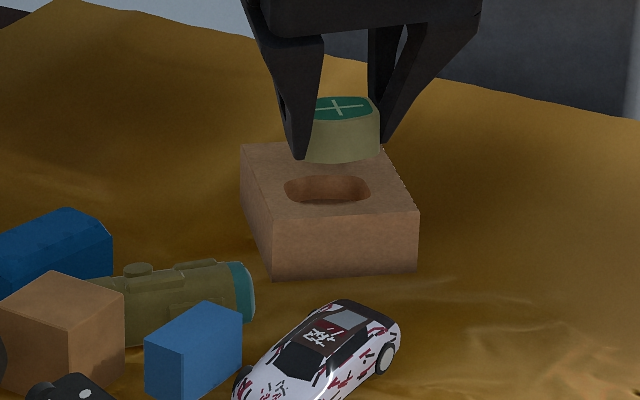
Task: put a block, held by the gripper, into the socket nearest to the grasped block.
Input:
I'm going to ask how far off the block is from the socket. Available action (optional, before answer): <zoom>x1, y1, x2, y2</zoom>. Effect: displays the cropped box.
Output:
<zoom>260, 80, 450, 270</zoom>
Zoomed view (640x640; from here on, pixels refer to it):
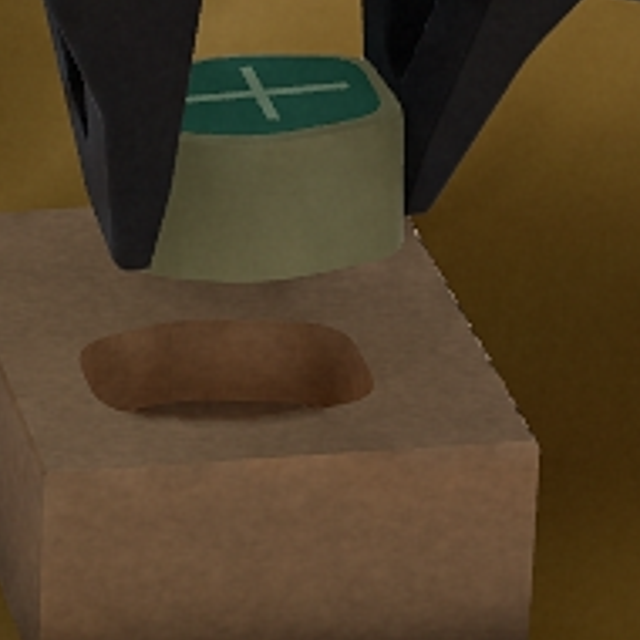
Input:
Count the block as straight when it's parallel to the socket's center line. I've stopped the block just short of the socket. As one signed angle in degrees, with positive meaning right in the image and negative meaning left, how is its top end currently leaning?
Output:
-2.2°
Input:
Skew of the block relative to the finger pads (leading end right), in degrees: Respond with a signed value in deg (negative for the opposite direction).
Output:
-0.8
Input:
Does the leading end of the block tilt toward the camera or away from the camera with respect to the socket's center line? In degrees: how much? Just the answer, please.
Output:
0.0 deg
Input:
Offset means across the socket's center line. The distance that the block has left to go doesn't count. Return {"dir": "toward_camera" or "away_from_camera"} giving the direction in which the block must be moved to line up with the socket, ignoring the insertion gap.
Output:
{"dir": "toward_camera"}
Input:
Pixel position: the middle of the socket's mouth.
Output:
[225, 369]
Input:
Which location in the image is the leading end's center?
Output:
[256, 232]
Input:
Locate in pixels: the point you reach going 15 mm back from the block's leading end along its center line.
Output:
[255, 104]
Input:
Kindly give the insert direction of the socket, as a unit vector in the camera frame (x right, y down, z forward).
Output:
[-0.03, 0.90, 0.44]
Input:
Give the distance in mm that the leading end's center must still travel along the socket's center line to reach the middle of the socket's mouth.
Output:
15 mm
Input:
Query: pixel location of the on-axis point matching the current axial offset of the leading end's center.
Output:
[229, 241]
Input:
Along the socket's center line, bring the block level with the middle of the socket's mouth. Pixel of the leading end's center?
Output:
[251, 359]
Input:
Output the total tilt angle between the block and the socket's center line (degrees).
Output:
2.2 deg
